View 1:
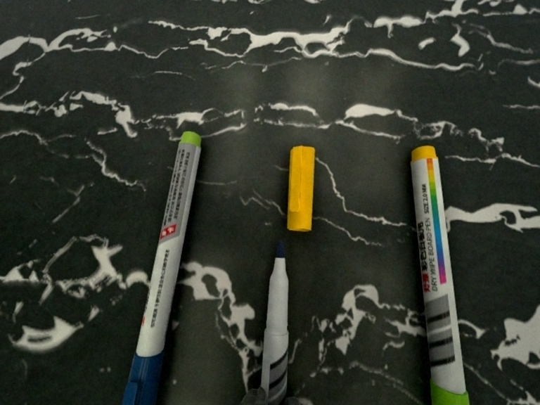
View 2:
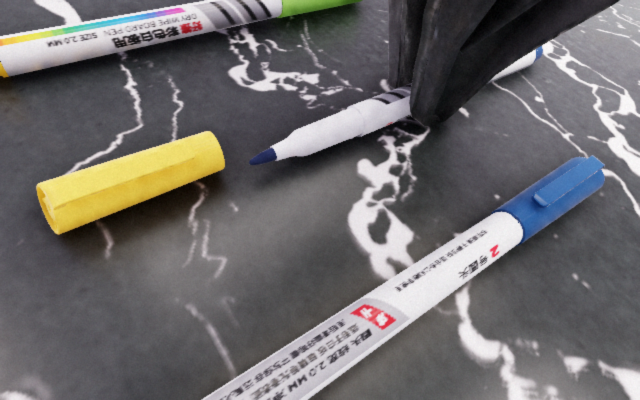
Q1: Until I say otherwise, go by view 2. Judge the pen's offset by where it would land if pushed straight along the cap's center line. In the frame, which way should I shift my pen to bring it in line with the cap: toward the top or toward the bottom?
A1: top
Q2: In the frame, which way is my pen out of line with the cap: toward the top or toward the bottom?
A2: bottom
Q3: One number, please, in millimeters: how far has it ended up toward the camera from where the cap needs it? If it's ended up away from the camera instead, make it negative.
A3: +5 mm
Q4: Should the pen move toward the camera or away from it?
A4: away
